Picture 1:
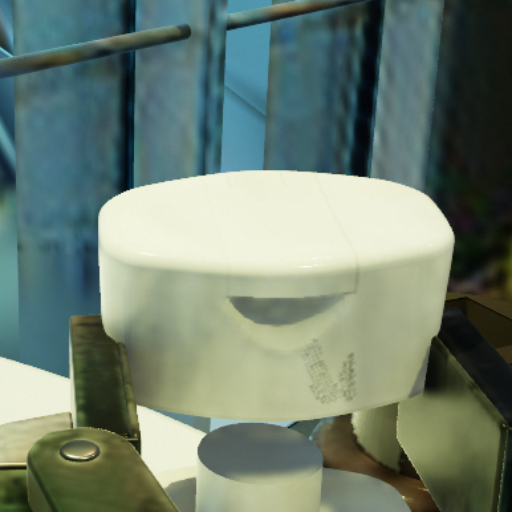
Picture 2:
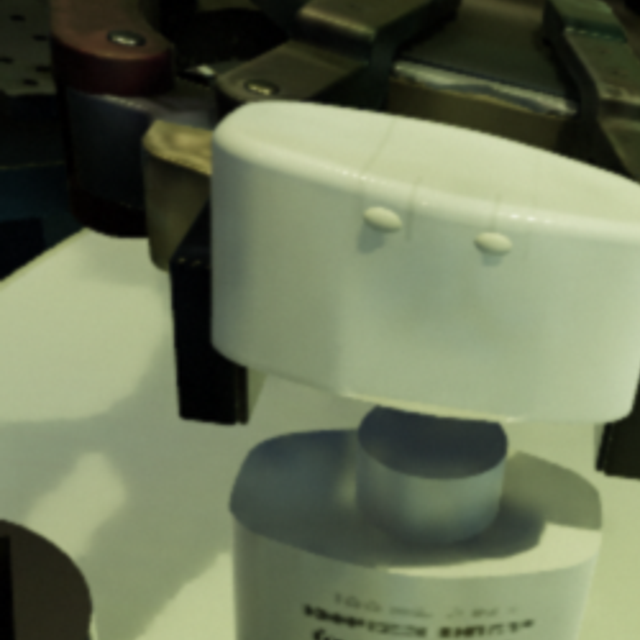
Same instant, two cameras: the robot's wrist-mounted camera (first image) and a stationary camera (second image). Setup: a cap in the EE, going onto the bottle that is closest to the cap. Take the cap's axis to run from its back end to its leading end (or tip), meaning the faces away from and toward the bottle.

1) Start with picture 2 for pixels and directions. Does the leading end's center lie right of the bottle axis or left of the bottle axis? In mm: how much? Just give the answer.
left, 1 mm
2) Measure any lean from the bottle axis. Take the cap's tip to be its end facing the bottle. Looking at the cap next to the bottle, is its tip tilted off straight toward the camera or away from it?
Its tip is tilted off toward the camera.
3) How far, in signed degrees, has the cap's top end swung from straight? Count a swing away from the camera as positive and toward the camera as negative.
+8°
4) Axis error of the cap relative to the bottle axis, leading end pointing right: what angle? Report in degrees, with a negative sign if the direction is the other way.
-1
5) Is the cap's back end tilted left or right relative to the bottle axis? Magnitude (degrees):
right, 1°
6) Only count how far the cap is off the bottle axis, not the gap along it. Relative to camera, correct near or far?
Far
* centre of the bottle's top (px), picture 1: [259, 451]
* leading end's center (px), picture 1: [263, 359]
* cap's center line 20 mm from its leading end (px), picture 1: [271, 235]
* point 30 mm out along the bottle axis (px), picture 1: [267, 256]
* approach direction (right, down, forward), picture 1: [0.02, 0.94, 0.34]
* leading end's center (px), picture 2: [437, 357]
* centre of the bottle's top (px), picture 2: [435, 435]
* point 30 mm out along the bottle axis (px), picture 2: [458, 219]
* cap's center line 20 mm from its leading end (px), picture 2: [458, 191]
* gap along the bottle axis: 13 mm
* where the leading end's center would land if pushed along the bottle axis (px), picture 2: [428, 447]
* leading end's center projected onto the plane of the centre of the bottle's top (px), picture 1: [259, 442]
